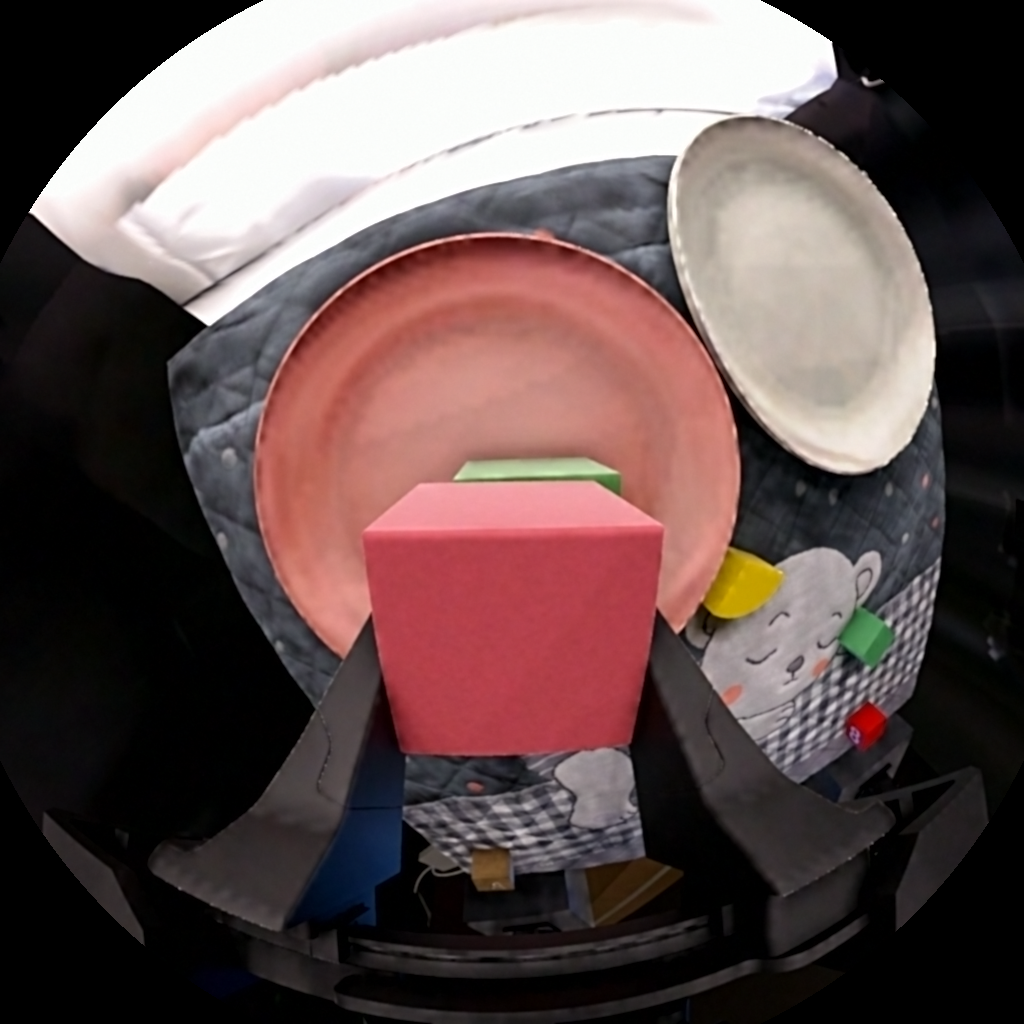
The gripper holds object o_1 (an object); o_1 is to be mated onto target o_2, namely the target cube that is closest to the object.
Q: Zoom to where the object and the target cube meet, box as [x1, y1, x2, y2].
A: [260, 290, 710, 740]
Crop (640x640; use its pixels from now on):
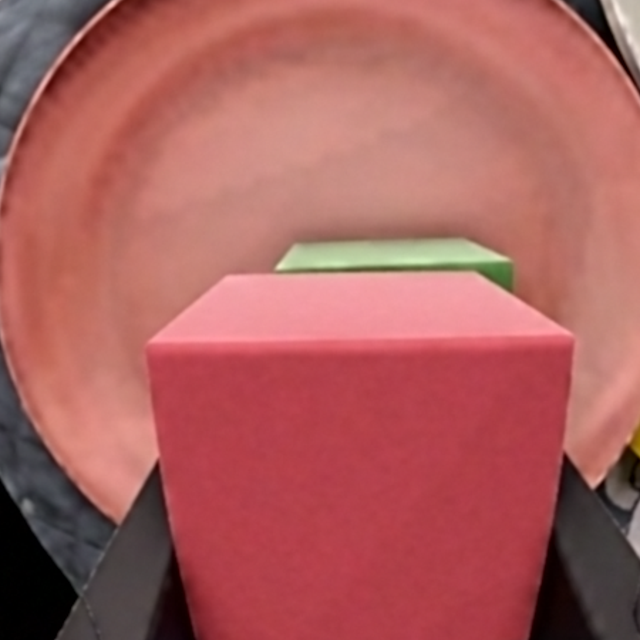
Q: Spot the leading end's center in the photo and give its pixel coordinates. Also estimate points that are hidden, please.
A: [353, 392]
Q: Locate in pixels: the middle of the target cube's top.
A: [398, 381]
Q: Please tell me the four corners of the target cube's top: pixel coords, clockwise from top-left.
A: [271, 268], [516, 259], [506, 475], [289, 487]
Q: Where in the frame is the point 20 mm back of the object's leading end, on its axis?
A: [356, 433]
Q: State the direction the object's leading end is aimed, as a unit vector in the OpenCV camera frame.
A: [-0.04, -0.23, 0.97]
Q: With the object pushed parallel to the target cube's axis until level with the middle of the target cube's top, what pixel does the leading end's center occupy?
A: [352, 386]
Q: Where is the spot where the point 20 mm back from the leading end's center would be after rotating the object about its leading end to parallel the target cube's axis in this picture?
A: [355, 434]
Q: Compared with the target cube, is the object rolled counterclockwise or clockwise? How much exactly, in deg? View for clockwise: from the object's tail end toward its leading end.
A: 1 degree clockwise
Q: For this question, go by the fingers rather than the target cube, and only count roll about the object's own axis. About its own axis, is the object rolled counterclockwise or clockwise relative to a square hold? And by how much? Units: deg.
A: 1 degree clockwise
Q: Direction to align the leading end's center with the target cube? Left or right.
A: right
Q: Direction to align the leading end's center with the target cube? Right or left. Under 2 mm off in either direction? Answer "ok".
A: right
